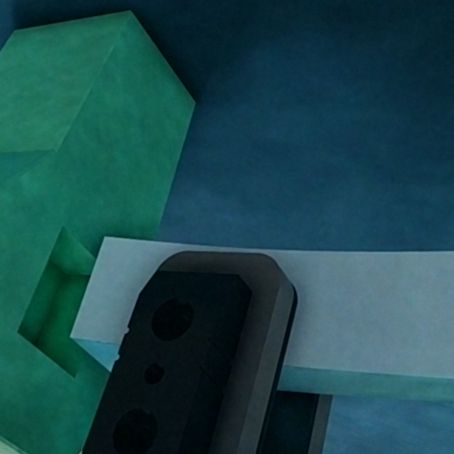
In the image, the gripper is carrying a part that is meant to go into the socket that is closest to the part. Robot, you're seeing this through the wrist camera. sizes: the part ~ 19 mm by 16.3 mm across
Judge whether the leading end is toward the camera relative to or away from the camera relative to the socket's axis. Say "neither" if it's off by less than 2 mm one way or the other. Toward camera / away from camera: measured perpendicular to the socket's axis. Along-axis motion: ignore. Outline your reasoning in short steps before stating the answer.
Leading end at x=111, y=307, socket at x=68, y=302
Gap along the axis ≈ 5.9 mm
Pushed straight in, it lands at x=85, y=305
Its miss has a component of 17.1 px away from the camera
Scale that way ≈ 3.57 px/mm
Offset = 17.1 / 3.57 = 4.8 mm
=> away
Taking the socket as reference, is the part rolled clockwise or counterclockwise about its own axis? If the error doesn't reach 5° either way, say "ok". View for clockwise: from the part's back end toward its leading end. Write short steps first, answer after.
Across its leading end, its midline runs from x=95, y=358 to x=127, y=260
Matched to the socket, that would run from x=94, y=358 to x=127, y=260
So it's rolled about 0°
=> ok
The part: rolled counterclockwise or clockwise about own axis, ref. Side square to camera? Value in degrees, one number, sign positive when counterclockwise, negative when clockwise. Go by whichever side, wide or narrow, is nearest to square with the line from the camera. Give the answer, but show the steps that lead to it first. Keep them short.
Across its leading end, its midline runs from x=95, y=358 to x=127, y=260
Square to the camera, that would run from x=109, y=363 to x=114, y=253
So it's rolled about 26° clockwise
=> -26
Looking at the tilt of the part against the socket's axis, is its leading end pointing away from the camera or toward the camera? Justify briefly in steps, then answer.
If it were straight, the part would be seen about 53° from end-on
It's seen about 55° from end-on
Its back end leans 55 - 53 = 2° away from the camera, so its leading end points toward the camera
=> toward
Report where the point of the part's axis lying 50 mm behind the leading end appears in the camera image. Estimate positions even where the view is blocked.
x=394, y=317
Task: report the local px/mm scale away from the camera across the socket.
3.7
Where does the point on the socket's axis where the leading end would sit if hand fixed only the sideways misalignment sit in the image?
x=95, y=303
